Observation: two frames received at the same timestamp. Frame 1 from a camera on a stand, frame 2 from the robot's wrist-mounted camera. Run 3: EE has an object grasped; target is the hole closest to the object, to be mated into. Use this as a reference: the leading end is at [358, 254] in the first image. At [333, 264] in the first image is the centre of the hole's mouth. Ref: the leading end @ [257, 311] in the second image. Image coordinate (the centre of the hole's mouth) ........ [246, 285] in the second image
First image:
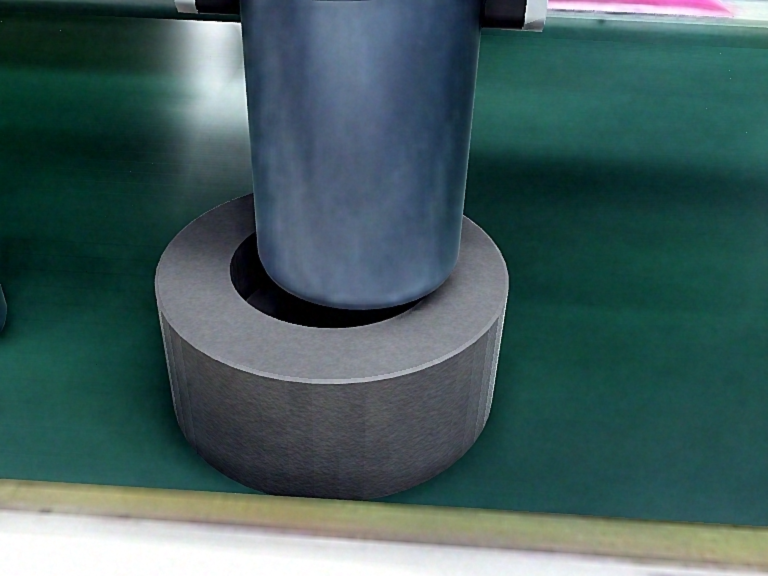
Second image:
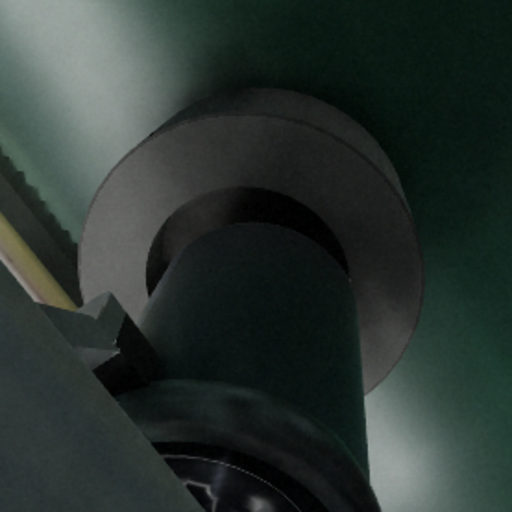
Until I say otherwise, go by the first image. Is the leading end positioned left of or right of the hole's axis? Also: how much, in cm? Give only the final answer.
Right, 0.75 cm
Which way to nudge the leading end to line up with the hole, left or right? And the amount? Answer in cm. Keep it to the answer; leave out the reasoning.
Left, 0.75 cm
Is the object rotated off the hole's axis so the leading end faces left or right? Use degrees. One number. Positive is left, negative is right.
-0.1
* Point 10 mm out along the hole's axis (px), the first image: [333, 236]
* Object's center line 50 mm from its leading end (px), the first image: [360, 96]
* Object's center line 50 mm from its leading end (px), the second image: [233, 411]
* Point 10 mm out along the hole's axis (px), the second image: [242, 299]
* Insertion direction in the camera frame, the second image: [0.11, -0.34, 0.93]
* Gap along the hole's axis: 0.44 cm
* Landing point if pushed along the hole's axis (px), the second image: [258, 305]
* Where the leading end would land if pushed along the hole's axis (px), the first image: [358, 266]
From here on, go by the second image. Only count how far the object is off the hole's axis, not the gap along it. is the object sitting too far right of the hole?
yes
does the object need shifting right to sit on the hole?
no
